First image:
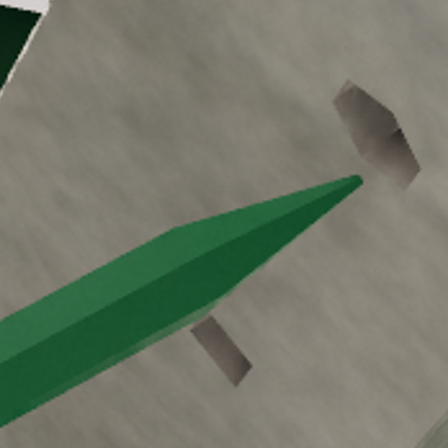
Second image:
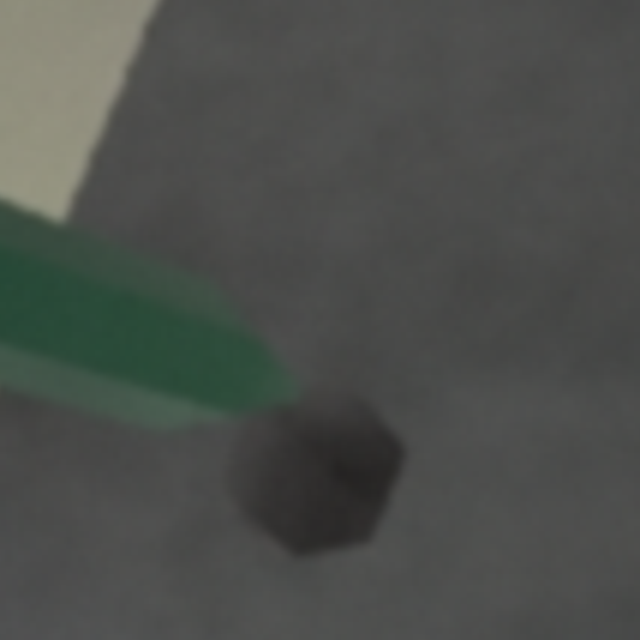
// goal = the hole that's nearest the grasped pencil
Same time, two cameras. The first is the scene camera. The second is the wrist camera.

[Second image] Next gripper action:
Tilt the grasped pencil's rear end 11° toward the top of the picture, pivoting on its leading end. Move the grasped pencil 3 mm toward the bottom of the picture. Then push it straight in.
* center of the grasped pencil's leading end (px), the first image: (359, 180)
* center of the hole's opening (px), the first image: (376, 134)
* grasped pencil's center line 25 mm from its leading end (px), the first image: (105, 317)
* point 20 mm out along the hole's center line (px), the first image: (175, 280)
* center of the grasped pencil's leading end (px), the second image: (292, 392)
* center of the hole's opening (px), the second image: (310, 470)
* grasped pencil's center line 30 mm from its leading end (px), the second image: (94, 325)
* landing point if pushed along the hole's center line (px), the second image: (305, 404)
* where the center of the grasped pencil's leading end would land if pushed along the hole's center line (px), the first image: (379, 165)
